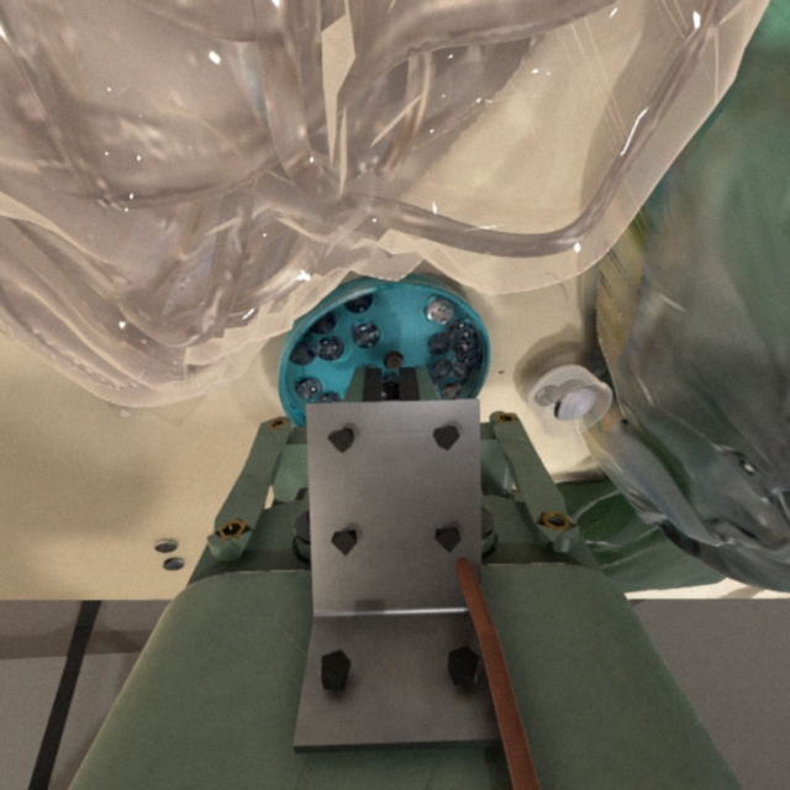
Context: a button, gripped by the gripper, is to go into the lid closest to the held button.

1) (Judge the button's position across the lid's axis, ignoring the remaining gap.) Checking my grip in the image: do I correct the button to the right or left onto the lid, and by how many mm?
Right, 0.9 mm
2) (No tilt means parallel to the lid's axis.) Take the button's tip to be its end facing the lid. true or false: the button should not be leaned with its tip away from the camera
true
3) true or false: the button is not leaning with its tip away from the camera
false
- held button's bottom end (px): [390, 392]
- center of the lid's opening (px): [389, 383]
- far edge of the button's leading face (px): [394, 403]
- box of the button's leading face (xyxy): [376, 380, 404, 403]
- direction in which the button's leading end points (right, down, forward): [-0.03, -0.54, 0.84]
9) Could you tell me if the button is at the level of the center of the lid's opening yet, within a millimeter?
no
